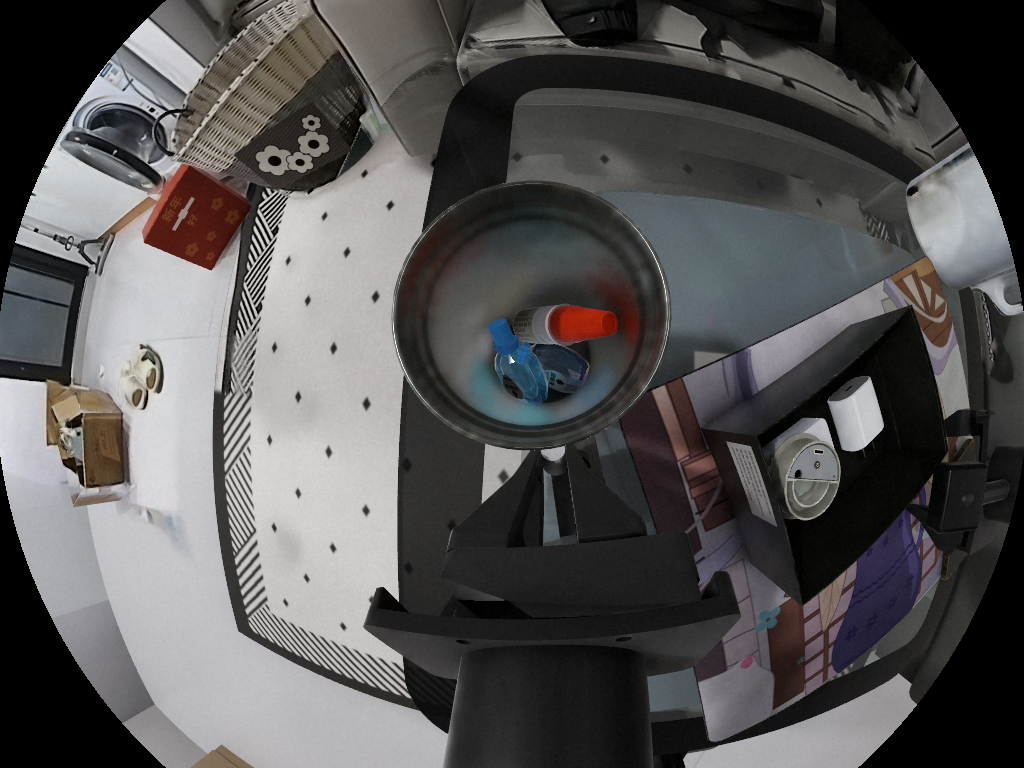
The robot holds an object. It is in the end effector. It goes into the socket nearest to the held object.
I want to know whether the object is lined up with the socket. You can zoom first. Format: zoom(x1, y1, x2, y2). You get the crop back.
zoom(510, 410, 610, 510)
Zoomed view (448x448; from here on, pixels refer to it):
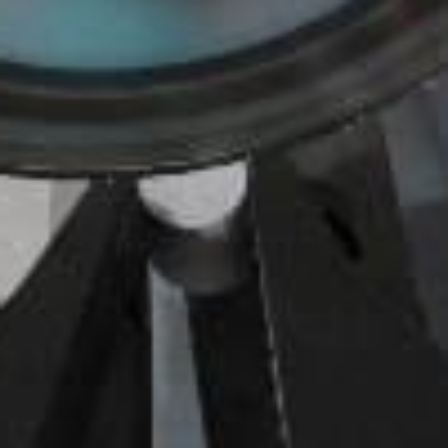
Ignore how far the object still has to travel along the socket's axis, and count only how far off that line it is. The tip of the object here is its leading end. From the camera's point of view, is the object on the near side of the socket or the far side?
The near side.
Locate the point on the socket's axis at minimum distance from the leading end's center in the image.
[293, 182]
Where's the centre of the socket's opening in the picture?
[298, 233]
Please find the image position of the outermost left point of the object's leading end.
[146, 248]
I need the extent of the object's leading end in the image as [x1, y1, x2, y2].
[146, 185, 268, 293]
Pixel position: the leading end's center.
[207, 238]
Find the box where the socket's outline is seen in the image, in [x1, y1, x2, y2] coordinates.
[233, 177, 363, 292]
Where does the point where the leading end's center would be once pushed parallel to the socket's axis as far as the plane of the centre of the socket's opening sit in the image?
[217, 287]
